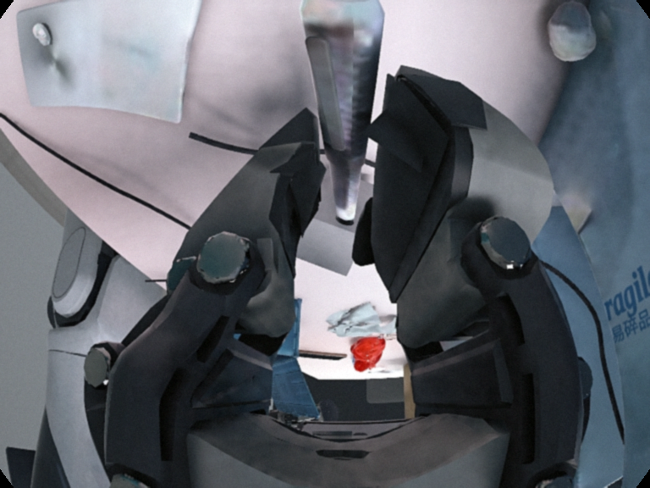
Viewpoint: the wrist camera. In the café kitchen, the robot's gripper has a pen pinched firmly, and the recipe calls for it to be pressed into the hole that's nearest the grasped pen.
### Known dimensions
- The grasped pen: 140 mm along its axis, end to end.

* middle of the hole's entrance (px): (344, 220)
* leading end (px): (345, 218)
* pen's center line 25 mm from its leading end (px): (345, 207)
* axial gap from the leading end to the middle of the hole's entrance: 2 mm
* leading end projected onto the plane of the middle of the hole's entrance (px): (344, 220)
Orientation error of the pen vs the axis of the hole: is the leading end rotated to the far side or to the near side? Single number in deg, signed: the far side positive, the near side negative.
28
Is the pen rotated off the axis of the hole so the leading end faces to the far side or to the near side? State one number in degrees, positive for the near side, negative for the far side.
-28
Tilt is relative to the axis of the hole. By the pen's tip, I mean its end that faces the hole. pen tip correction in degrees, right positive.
-4
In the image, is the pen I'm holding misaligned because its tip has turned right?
Yes
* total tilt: 29 degrees
